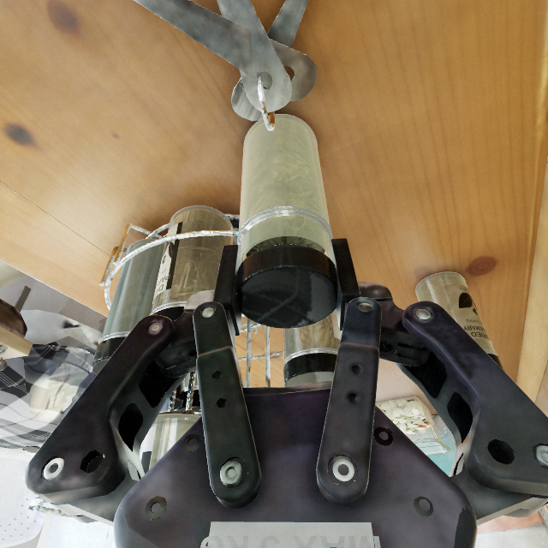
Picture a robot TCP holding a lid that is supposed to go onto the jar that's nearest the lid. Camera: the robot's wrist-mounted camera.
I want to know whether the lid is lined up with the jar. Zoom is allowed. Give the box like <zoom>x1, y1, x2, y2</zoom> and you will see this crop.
<zoom>190, 180, 340, 330</zoom>
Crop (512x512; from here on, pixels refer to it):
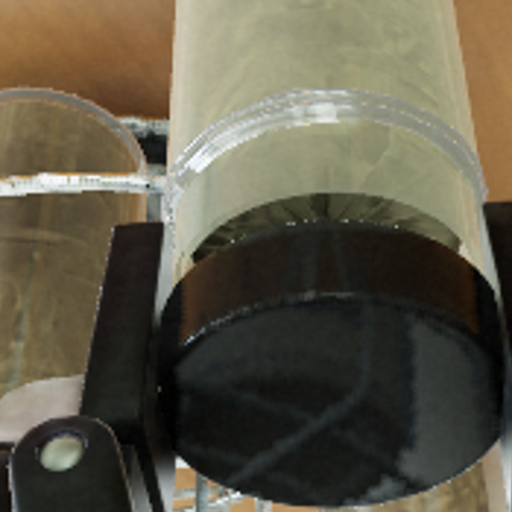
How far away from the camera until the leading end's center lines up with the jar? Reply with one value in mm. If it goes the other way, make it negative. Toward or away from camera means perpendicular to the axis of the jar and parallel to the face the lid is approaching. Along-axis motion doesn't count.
-5.8
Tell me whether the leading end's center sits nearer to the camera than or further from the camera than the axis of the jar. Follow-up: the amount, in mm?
5.8 mm further
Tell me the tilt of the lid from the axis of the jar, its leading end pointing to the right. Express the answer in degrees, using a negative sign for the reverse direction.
1.0
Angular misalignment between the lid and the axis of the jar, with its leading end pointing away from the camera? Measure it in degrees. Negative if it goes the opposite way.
3.8
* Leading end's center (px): (330, 340)
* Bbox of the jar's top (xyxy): [172, 184, 484, 379]
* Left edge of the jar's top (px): (172, 300)
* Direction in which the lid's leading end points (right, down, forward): [0.00, -0.76, 0.65]
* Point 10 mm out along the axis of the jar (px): (331, 355)
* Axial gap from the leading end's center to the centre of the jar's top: 3.4 mm
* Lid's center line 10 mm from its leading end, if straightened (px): (334, 404)
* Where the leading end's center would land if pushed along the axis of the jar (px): (329, 319)
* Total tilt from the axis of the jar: 4.0°
